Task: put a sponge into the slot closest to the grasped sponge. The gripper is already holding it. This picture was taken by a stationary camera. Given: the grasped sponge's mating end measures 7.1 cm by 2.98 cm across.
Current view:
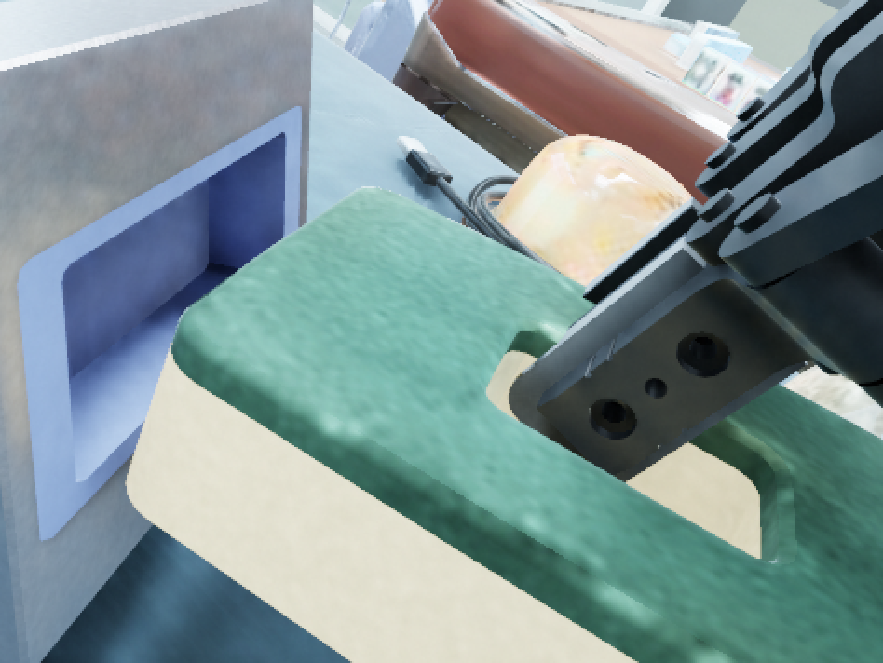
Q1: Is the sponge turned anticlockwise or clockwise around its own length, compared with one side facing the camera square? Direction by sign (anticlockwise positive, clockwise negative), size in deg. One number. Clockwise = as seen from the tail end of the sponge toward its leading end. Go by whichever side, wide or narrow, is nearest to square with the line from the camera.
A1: 33.5

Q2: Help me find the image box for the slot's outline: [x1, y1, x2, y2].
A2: [60, 129, 286, 488]

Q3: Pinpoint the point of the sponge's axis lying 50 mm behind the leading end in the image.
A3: [546, 474]

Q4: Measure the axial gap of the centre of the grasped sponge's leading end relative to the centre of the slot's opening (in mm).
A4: 10 mm

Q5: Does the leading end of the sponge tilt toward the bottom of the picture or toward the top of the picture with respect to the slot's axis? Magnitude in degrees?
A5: up, 18.0°

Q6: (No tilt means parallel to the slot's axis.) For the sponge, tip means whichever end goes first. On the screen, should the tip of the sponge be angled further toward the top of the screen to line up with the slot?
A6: No

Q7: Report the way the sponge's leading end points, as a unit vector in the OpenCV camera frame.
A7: [-0.84, -0.45, 0.29]

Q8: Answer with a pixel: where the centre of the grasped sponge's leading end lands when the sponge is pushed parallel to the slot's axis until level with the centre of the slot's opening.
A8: [200, 295]

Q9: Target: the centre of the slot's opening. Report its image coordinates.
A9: [200, 276]

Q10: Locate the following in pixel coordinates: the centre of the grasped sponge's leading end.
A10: [258, 307]

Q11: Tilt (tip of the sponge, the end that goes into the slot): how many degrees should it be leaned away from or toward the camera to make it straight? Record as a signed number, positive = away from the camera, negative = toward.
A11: 4.3°

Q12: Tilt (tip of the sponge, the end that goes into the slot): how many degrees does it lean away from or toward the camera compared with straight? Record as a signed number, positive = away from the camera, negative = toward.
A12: -4.3°

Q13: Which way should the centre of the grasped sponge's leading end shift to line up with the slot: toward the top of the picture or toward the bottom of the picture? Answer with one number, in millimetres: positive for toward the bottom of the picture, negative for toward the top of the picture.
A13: -3
